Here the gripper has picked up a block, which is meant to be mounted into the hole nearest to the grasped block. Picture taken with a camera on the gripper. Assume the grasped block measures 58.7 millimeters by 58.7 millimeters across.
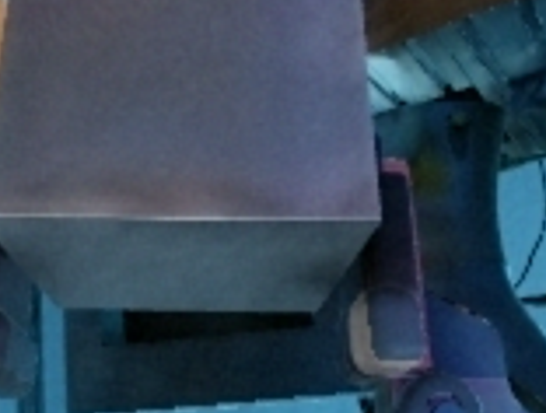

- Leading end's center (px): [188, 191]
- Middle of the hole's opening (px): [196, 233]
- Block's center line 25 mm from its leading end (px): [186, 144]
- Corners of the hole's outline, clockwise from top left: [93, 151], [286, 127], [313, 326], [101, 346]
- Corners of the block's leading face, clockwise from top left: [78, 85], [305, 87], [316, 313], [56, 309]
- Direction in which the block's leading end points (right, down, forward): [0.02, 0.37, 0.93]
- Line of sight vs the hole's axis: 16°

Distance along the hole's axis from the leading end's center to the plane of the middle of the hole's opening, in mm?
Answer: Hard to tell from this far: roughly 28 to 49 mm. A closer look would help.
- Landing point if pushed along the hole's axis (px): [203, 233]

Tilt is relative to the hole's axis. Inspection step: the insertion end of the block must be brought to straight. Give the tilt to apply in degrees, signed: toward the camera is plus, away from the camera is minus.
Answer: -3°

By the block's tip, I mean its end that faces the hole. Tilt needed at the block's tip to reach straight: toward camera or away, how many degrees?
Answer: Away, 3°

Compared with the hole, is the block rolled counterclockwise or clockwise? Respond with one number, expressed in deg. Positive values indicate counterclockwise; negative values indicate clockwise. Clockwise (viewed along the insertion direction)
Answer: -6

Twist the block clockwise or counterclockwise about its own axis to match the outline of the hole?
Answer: Counterclockwise

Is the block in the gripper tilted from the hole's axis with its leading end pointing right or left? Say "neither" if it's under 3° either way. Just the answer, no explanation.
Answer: Left

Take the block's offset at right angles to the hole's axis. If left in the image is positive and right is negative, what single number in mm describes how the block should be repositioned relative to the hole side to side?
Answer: +1.9 mm

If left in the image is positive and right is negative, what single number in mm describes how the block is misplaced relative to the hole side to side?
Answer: -1.9 mm
